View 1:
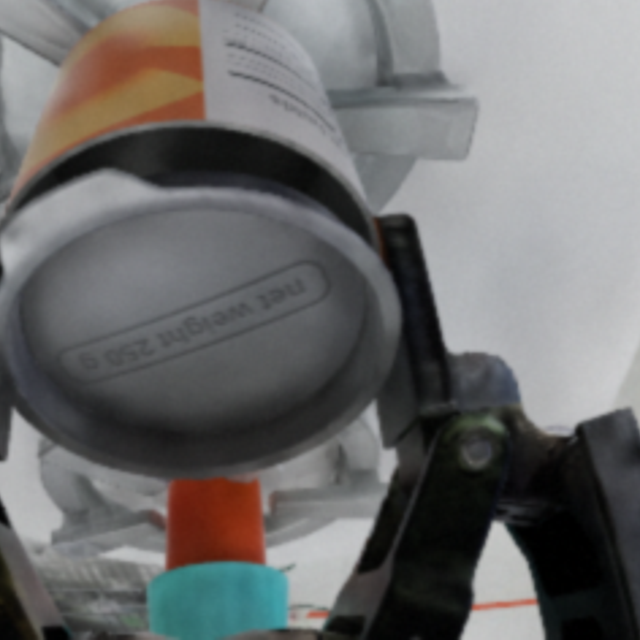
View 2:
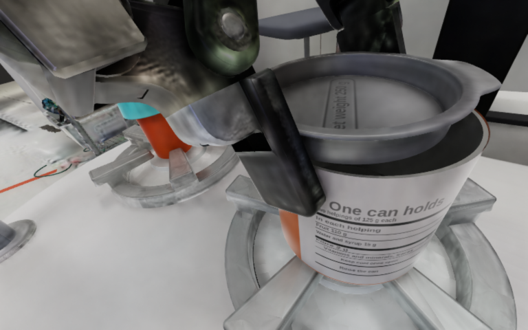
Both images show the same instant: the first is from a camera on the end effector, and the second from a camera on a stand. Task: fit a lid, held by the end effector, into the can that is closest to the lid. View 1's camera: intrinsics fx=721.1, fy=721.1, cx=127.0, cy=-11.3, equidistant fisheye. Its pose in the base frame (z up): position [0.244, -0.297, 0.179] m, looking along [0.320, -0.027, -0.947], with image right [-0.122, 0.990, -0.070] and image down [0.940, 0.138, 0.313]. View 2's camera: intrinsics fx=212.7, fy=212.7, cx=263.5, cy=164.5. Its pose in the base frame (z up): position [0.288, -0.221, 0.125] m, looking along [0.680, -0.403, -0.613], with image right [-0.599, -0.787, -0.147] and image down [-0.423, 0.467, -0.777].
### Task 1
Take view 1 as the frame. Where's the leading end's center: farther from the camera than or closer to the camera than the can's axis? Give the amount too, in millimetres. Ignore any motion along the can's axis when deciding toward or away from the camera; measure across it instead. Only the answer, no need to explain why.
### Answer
6 mm farther
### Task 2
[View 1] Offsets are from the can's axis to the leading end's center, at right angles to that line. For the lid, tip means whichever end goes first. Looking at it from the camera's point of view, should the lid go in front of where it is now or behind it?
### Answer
front
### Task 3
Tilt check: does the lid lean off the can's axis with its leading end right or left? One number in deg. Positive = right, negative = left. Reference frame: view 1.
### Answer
-1
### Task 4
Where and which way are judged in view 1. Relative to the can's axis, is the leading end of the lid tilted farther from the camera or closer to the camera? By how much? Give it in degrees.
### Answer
2° farther
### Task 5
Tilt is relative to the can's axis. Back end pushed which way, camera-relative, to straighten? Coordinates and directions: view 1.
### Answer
Away from the camera.
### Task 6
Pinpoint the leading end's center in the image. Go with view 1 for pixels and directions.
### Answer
(193, 323)
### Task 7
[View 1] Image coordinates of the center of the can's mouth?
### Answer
(186, 288)
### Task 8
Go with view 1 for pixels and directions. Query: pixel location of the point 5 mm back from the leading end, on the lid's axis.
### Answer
(194, 343)
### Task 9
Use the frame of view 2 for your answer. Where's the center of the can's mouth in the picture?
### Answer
(359, 115)
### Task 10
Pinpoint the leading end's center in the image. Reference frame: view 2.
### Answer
(341, 107)
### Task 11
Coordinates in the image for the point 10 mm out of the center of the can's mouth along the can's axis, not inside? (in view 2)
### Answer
(363, 85)
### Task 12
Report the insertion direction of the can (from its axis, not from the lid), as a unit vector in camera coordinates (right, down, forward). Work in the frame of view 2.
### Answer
[0.15, 0.78, 0.61]
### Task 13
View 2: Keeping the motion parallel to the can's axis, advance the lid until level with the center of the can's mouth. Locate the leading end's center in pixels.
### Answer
(340, 112)
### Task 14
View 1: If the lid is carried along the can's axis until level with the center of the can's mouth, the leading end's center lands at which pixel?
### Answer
(193, 315)
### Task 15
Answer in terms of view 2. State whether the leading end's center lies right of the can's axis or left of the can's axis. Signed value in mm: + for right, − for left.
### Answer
-6
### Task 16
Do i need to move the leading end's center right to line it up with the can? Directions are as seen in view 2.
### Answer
yes
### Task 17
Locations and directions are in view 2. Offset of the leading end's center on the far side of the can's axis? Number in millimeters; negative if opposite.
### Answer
+1
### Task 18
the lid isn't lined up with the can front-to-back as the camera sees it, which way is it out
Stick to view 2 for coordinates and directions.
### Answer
back, away from the camera
